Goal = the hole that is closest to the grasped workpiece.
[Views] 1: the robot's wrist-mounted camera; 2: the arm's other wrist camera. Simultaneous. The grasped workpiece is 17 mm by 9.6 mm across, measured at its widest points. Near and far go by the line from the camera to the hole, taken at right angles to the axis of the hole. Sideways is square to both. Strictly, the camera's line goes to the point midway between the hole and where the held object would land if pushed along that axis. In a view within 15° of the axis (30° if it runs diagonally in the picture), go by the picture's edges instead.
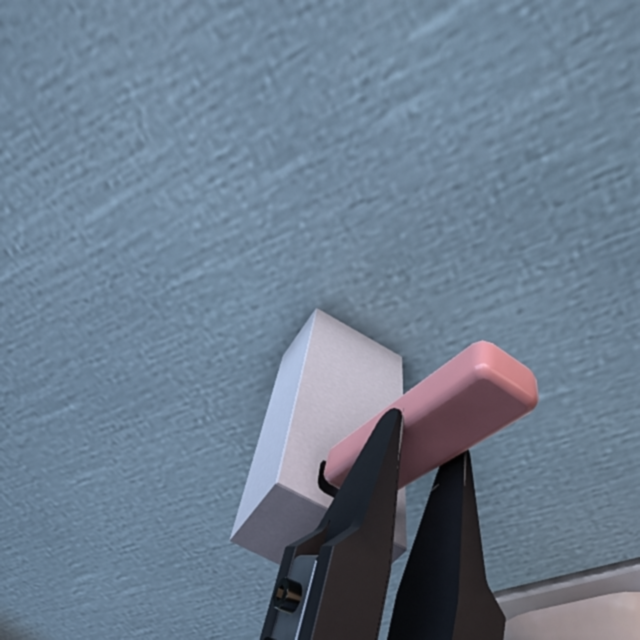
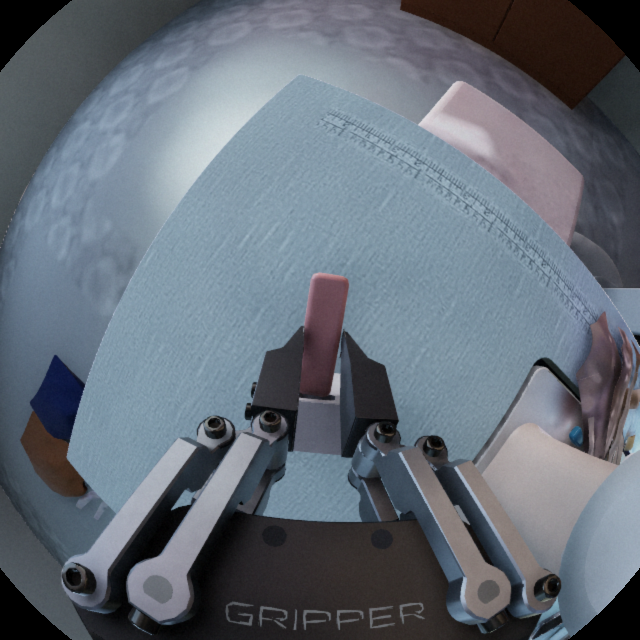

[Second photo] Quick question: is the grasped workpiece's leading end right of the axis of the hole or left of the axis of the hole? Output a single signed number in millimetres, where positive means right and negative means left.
-1.8

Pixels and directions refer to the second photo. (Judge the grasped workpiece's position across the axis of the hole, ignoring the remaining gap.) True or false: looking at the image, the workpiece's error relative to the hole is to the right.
False

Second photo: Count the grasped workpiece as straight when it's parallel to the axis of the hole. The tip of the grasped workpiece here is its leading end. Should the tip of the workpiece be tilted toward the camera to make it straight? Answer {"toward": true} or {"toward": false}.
{"toward": true}

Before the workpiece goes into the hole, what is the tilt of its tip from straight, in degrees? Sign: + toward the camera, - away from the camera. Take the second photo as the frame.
-12.3°

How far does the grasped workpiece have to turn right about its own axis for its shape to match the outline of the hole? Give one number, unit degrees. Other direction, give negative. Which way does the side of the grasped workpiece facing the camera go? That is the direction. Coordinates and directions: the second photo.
-2.0

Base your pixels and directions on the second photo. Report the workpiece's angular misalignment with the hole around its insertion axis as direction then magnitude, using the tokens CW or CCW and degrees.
CCW 2.0

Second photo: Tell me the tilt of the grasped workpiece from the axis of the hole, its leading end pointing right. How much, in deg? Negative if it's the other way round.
-4.5

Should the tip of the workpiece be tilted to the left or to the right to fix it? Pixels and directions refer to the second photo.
The tip should be tilted to the right.

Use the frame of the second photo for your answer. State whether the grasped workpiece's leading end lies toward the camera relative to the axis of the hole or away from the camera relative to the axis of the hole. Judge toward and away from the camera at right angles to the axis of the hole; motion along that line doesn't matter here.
Away

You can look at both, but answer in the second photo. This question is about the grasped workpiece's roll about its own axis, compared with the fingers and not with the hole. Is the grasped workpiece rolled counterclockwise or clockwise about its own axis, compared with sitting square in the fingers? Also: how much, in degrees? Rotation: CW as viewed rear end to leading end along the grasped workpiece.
Clockwise, 4.8°
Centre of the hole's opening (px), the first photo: [349, 488]
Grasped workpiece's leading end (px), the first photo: [347, 479]
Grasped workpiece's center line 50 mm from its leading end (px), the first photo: [487, 387]
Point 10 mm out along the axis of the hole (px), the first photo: [370, 465]
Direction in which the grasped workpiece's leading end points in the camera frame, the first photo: [-0.55, 0.55, 0.63]
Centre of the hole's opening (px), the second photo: [315, 396]
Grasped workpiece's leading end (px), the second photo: [312, 392]
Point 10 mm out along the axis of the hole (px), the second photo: [317, 376]
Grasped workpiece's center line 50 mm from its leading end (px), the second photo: [328, 290]
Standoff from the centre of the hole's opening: 1.6 mm
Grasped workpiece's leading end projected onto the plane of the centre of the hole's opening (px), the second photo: [312, 395]
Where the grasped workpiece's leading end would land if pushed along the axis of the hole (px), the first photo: [343, 483]
